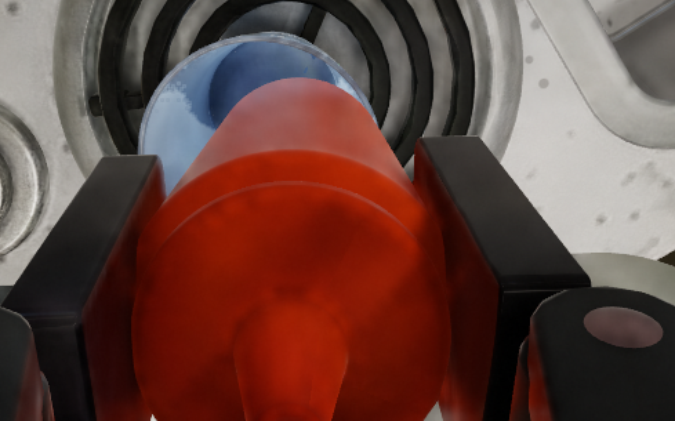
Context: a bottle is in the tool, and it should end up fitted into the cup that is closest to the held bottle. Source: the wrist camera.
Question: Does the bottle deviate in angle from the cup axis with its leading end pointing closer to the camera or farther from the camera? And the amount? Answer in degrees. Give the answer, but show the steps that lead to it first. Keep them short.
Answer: If it were straight, the bottle would be seen about 16° from end-on
It's seen about 11° from end-on
Its back end leans 16 - 11 = 5° closer to the camera, so its leading end points farther from the camera
Answer: Farther, 5°

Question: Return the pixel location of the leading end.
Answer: [299, 161]

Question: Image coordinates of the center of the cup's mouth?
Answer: [260, 157]

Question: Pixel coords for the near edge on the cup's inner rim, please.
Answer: [278, 42]

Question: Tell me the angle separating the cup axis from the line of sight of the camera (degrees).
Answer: 16°

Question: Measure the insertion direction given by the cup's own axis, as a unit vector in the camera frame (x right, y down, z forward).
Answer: [-0.02, -0.26, 0.97]

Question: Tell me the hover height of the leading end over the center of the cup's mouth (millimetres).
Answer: 1.8 mm

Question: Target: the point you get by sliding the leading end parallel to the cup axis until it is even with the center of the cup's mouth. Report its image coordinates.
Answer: [299, 159]
